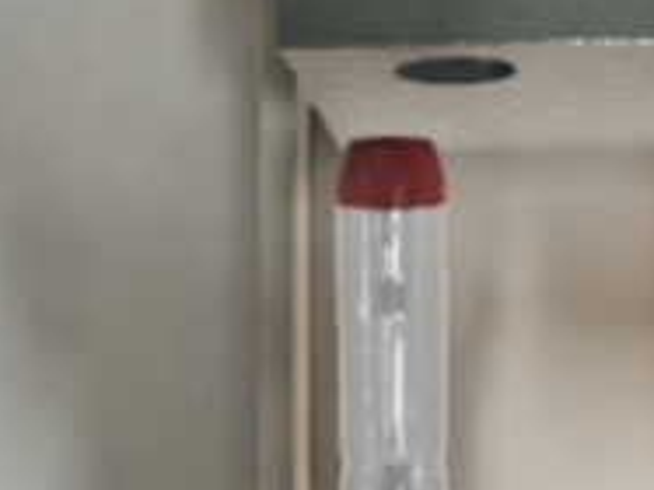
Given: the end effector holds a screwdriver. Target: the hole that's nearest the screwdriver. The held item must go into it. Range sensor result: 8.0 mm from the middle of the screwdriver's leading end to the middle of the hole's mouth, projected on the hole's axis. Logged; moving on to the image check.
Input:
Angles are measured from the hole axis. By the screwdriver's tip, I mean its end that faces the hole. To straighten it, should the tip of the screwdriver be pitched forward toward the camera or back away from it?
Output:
The tip should be pitched back away from the camera.

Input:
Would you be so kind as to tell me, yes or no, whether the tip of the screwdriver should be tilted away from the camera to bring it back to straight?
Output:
Yes

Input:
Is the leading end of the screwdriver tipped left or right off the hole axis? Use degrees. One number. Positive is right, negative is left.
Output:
0

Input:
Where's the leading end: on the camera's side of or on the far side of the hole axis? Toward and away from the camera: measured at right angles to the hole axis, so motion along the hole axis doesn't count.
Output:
far side

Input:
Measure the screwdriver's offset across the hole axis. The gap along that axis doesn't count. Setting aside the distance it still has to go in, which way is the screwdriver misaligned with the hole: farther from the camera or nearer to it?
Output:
Farther
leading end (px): (390, 139)
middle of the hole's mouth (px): (455, 71)
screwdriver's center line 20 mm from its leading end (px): (391, 283)
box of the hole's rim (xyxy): [393, 57, 516, 85]
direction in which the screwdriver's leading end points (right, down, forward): [0.00, -0.99, -0.14]
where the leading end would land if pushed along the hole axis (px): (389, 80)
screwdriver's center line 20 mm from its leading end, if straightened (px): (392, 286)
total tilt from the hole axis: 13°
